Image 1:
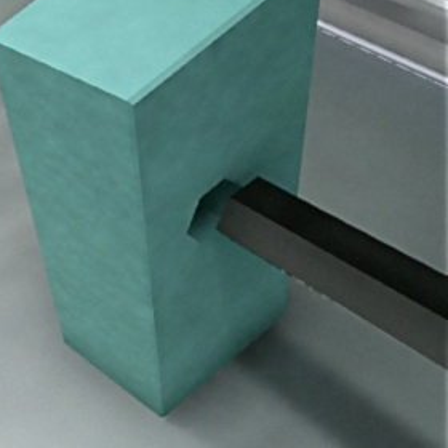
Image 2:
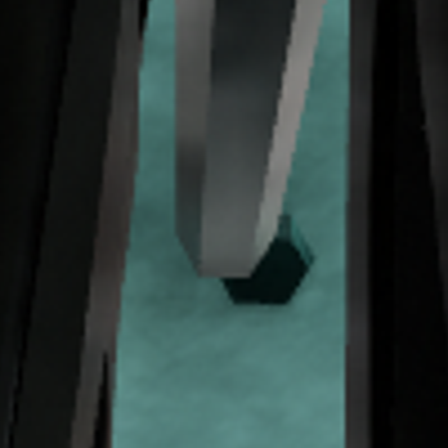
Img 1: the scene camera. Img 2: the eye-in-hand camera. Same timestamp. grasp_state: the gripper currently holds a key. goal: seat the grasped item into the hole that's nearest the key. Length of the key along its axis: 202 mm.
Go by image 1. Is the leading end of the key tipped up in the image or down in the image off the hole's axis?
up

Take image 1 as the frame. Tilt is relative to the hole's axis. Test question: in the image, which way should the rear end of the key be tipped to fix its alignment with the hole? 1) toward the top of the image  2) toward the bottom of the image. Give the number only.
1

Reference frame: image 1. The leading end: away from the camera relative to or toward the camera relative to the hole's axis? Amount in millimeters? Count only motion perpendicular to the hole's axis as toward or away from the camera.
away, 3 mm

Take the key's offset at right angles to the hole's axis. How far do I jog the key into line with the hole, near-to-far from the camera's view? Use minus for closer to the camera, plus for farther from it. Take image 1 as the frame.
-3 mm

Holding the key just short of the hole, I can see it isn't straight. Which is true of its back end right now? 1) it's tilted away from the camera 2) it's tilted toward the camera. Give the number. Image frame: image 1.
2

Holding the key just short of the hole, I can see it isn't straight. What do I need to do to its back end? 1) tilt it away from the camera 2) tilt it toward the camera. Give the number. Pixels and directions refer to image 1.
1

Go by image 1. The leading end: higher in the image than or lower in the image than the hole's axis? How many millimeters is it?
higher, 2 mm

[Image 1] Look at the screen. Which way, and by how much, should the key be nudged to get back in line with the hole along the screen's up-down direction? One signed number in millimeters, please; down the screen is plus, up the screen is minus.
+2 mm
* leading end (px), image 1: (243, 208)
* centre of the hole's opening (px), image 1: (214, 210)
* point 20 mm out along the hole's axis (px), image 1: (366, 289)
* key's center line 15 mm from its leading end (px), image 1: (349, 268)
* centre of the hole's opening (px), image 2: (262, 258)
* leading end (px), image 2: (225, 235)
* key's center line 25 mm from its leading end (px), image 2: (230, 180)
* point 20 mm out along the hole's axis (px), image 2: (255, 214)
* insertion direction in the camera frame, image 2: [0.14, 0.42, 0.90]
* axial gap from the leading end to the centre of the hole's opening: 1 mm
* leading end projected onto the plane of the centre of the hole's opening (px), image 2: (225, 238)
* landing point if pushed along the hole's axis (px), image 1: (233, 203)
